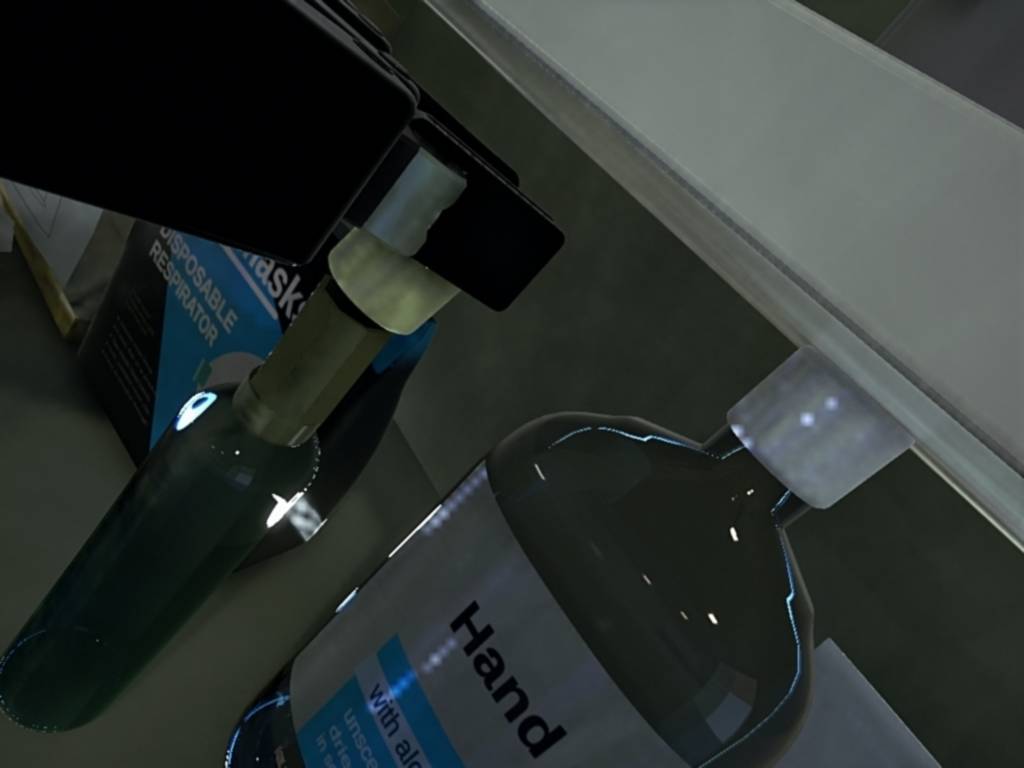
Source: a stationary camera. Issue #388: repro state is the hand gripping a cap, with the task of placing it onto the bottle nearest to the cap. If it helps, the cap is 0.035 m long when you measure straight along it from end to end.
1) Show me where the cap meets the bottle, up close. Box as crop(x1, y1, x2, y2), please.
crop(280, 210, 460, 390)
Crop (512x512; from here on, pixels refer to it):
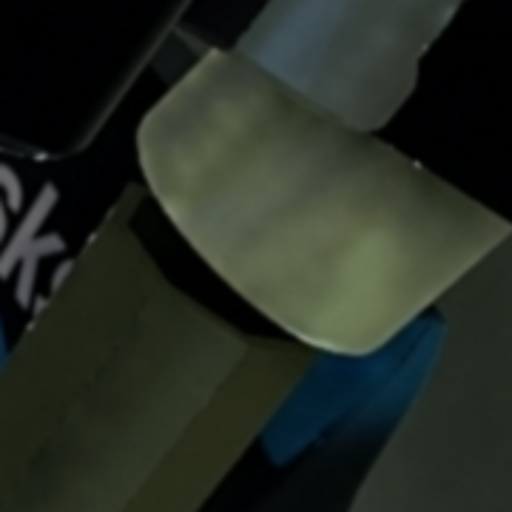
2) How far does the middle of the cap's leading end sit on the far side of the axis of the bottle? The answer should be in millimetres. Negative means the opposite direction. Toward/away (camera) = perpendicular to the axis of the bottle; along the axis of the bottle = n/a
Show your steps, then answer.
Lower end at (256, 242), bottle at (224, 268)
Gap along the axis ≈ 4.1 mm
Pushed straight on, it lands at (228, 280)
Its miss has a component of 7.6 px to the near side
Scale that way ≈ 4.96 px/mm
Offset = 7.6 / 4.96 = 1.5 mm
So: -1.5
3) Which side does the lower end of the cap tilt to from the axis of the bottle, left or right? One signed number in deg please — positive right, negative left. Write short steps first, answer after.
Lower end at (256, 242)
10 mm back along its center line: (342, 157)
If it were straight, that would be at (327, 147)
The difference has a component of 18.7 px right
At about 13.28 px/mm, that's 18.7 / 13.28 = 1.4 mm
Its back end leans asin(1.4 / 10) = 8° that way, so its lower end points left
So: -8
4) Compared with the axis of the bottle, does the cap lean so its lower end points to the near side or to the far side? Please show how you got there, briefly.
Lower end at (256, 242)
10 mm back along its center line: (342, 157)
If it were straight, that would be at (327, 147)
The difference has a component of 1.9 px to the far side
At about 4.03 px/mm, that's 1.9 / 4.03 = 0.5 mm
Its back end leans asin(0.5 / 10) = 3° that way, so its lower end points to the near side
So: Near side
